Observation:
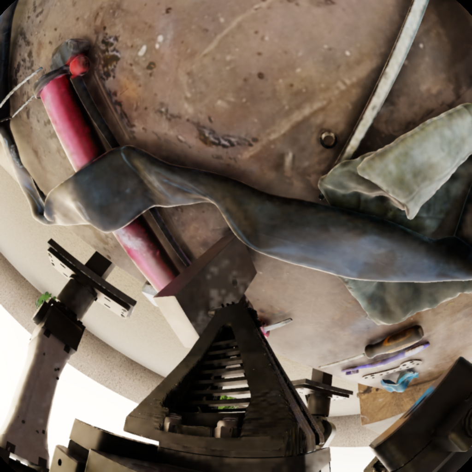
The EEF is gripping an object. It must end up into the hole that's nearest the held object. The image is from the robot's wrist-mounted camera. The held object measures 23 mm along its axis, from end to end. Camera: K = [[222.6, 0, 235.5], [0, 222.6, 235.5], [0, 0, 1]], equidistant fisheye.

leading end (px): (209, 312)
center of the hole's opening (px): (212, 312)
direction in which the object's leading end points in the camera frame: [-0.83, 0.26, 0.49]
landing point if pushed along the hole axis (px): (208, 312)
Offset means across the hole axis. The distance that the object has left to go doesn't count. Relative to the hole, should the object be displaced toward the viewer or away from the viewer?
Away from the viewer
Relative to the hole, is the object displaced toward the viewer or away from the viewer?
Toward the viewer
